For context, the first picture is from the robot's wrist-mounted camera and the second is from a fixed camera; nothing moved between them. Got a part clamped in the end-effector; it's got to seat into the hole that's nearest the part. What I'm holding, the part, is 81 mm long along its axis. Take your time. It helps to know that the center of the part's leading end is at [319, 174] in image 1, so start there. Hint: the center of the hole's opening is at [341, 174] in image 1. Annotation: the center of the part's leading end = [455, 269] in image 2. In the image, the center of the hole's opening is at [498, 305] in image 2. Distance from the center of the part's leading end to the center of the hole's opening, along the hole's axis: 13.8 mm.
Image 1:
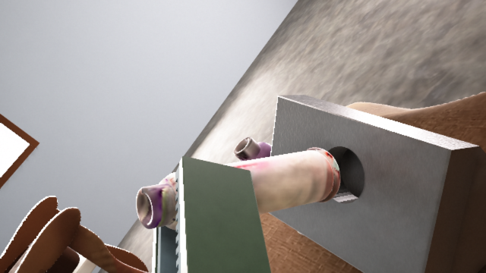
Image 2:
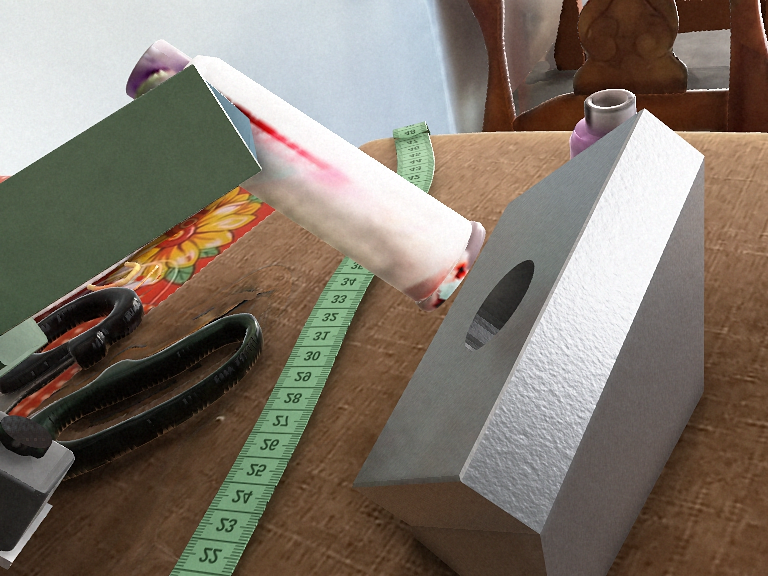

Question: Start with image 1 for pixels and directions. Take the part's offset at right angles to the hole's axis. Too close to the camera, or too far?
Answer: Too close.
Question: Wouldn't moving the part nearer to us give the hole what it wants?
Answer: No
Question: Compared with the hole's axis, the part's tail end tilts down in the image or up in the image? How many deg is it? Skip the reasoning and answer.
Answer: 1° down
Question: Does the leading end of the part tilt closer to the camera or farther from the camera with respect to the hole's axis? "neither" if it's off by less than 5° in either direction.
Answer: neither
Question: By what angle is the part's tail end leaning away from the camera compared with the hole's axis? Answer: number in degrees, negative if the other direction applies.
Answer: -1
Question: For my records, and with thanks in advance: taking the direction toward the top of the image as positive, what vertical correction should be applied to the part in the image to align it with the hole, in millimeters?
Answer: -1.6 mm
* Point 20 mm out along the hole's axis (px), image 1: [308, 180]
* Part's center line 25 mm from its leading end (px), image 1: [274, 182]
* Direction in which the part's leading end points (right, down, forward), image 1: [0.80, -0.07, 0.60]
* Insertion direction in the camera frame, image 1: [0.81, -0.06, 0.58]
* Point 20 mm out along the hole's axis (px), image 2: [430, 256]
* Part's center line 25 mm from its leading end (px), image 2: [364, 208]
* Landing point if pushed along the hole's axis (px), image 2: [502, 303]
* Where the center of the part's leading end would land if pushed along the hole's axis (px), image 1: [342, 171]
